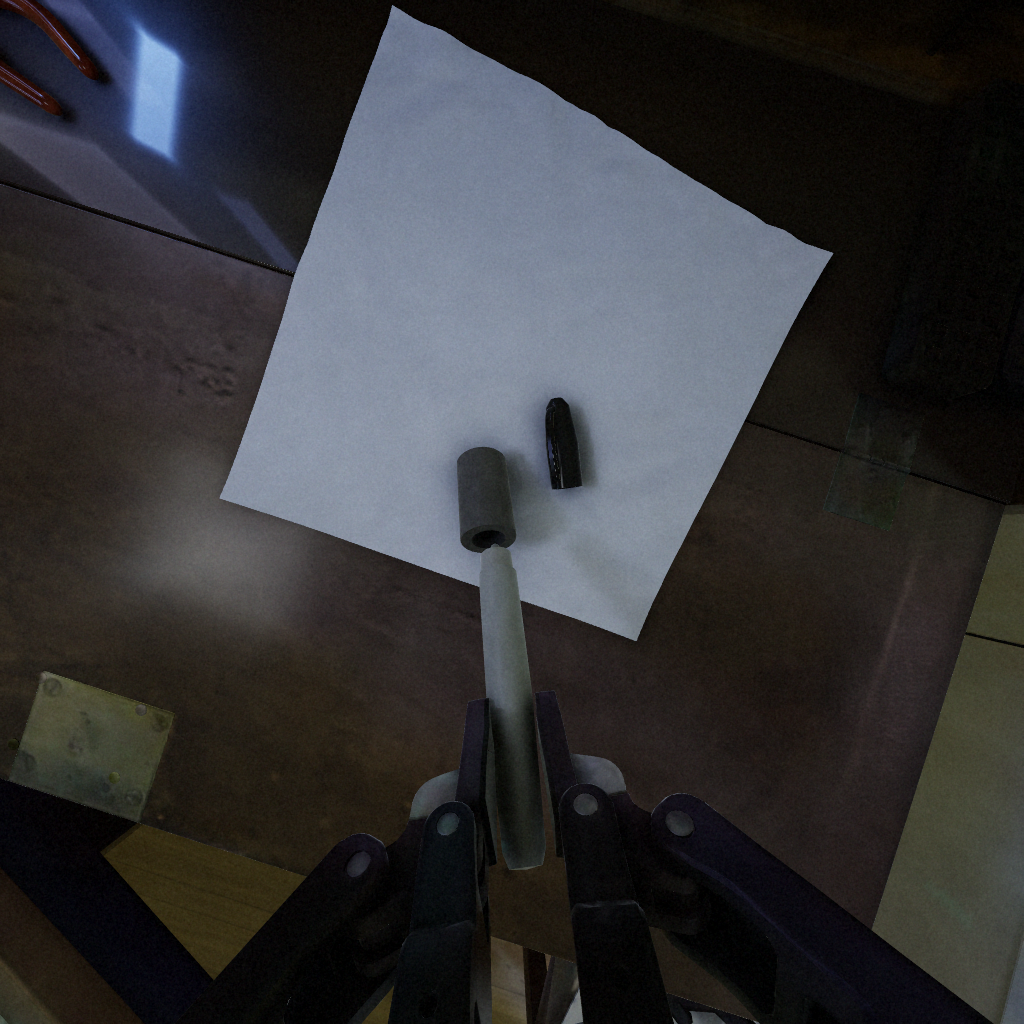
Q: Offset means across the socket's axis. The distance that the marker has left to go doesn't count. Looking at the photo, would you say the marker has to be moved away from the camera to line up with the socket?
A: Yes
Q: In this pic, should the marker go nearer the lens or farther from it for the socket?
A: Farther
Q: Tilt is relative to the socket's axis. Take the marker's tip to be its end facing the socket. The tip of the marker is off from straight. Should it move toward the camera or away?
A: toward
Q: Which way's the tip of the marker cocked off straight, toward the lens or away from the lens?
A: Away
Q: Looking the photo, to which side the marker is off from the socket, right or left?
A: Right
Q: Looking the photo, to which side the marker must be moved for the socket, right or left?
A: Left
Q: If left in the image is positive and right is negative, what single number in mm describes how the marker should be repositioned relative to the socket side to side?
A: +2.7 mm
